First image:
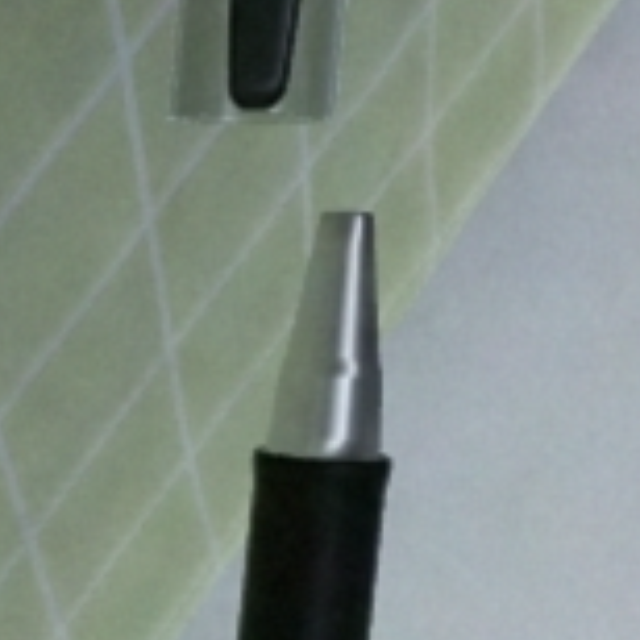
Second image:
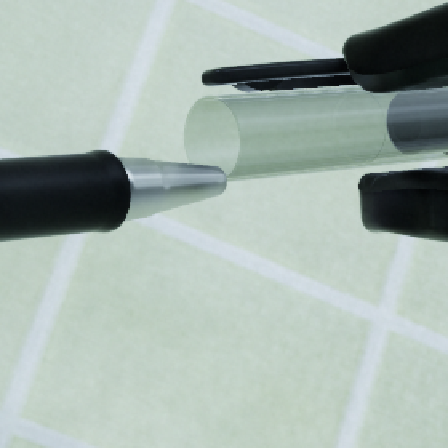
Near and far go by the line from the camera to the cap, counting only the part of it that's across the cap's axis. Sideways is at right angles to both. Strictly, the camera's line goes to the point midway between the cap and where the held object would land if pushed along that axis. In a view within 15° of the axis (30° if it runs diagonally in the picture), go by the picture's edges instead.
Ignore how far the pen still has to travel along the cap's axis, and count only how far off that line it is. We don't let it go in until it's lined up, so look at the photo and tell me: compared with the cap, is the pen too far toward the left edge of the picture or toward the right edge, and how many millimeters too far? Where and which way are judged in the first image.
Toward the right edge, 6.2 mm
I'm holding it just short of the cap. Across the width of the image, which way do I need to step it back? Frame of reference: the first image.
To the left.
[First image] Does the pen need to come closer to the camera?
Yes.
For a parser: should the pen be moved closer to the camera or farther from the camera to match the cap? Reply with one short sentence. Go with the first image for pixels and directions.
It should be moved closer to the camera.
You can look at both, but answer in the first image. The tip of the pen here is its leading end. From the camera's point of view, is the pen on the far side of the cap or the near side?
The far side
